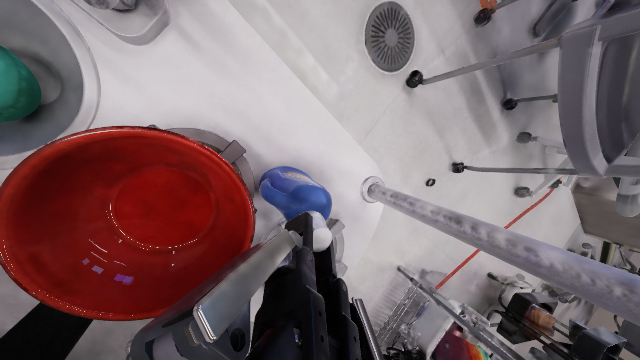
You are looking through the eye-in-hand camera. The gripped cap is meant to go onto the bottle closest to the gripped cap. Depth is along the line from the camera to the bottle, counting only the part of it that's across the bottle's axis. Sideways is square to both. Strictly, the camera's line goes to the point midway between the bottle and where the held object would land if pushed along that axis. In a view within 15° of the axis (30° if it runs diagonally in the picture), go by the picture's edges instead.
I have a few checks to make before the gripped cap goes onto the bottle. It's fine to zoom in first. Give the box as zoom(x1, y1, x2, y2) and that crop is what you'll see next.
zoom(250, 160, 350, 260)
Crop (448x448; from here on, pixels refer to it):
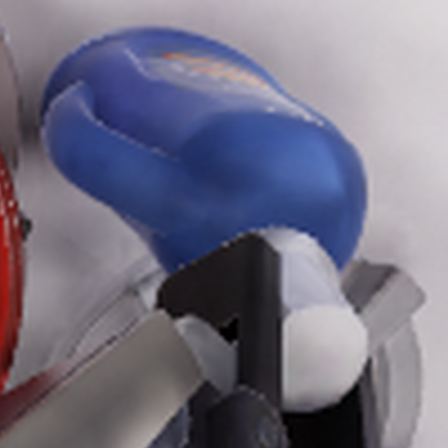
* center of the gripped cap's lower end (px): [265, 293]
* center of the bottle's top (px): [287, 236]
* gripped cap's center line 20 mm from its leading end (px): [306, 348]
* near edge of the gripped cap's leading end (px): [223, 247]
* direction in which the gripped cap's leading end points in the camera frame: [-0.38, -0.25, 0.89]
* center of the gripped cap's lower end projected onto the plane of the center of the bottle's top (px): [241, 262]

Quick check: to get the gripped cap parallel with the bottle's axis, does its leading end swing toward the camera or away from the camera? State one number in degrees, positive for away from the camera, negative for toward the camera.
+1

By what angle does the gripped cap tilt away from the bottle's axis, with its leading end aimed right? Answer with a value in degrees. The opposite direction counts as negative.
+1

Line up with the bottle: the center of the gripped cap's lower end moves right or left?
right

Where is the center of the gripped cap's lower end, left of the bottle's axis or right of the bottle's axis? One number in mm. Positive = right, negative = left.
-10.2
